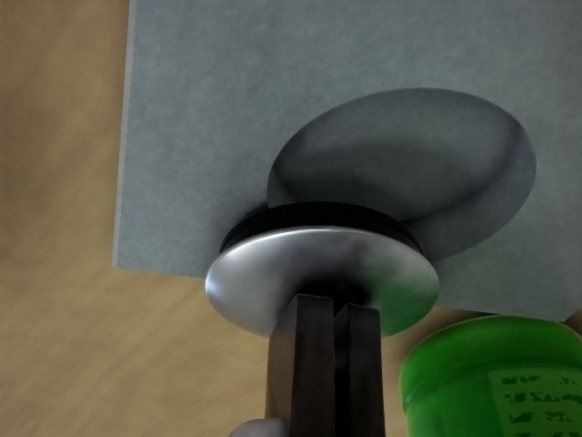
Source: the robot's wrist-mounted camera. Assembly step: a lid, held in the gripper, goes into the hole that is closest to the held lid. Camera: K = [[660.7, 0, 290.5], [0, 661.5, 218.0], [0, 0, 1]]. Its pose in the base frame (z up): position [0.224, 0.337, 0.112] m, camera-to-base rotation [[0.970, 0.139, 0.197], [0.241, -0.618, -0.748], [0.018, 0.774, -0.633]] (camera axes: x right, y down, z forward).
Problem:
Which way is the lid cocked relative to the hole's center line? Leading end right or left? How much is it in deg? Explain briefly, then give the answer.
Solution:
Leading end at [321, 262]
10 mm back along its center line: [320, 301]
If it were straight, that would be at [323, 300]
The difference has a component of 2.9 px left
At about 4.62 px/mm, that's 2.9 / 4.62 = 0.6 mm
Its tail end leans asin(0.6 / 10) = 3° that way, so its leading end points right
=> 3 deg right
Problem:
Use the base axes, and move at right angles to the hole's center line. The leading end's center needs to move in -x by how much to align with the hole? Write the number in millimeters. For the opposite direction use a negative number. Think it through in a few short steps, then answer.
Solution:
Move right ≈ 18.2 mm, along [0.93, 0.38, 0.00]
Move away from the camera ≈ -17.6 mm, along [0.38, -0.93, 0.00]
x: 18.2 × 0.93 + -17.6 × 0.38 = 10.2 mm
=> -10.2
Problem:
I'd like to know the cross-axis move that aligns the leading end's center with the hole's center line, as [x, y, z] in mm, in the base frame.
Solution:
[10.2, 23.2, 0.0]
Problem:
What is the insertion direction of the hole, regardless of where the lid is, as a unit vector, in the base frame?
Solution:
[0.00, 0.00, -1.00]
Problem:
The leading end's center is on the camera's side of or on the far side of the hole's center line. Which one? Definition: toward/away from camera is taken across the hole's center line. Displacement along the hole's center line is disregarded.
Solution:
Far side
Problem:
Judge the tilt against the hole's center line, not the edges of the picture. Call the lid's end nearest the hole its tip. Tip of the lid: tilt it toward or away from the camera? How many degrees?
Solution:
Away, 3°
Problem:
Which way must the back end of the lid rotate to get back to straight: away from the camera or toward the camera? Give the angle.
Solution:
Toward the camera, 3°
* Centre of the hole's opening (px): [399, 192]
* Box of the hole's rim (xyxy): [266, 87, 536, 268]
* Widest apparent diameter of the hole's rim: 271 px
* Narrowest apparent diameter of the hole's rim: 177 px
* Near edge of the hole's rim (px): [396, 89]
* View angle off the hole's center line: 49 deg
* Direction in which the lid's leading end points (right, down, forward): [0.04, -0.81, 0.58]
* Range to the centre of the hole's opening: 13.7 cm
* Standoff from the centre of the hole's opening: 3.0 mm
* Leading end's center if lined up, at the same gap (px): [401, 203]
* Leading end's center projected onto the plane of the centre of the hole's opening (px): [320, 251]
